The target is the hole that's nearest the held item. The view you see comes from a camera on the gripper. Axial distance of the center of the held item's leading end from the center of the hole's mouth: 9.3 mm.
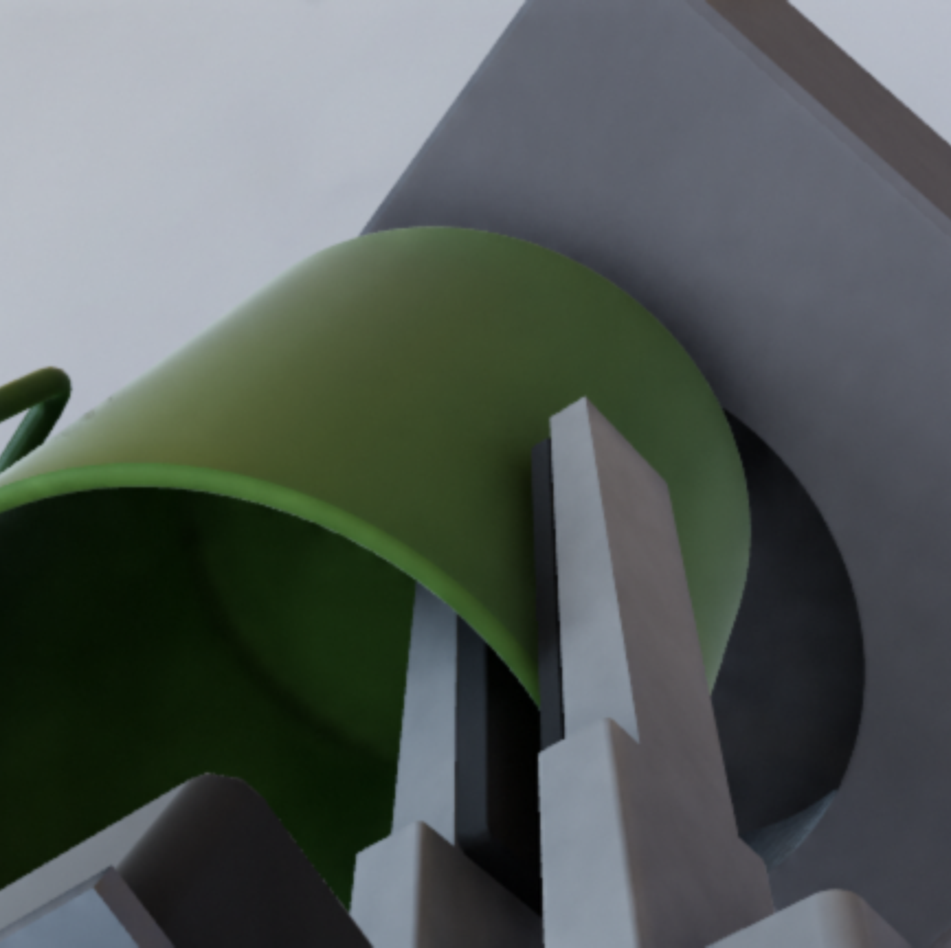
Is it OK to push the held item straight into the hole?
No. Swing the held item's tail end 11° to the left and 6° toward the top of the picture, pivoting on its leading end. Shift the held item 13 mm to the right and 19 mm toward the bottom of the picture. Then guide it straight in.
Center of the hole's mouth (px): [578, 643]
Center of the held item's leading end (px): [457, 513]
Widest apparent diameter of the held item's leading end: 590 px
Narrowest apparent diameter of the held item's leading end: 529 px
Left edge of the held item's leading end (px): [180, 505]
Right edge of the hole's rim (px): [864, 681]
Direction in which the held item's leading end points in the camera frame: [0.19, -0.34, 0.92]
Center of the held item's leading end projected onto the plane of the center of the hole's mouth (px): [488, 497]
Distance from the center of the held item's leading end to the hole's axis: 23 mm
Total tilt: 13°
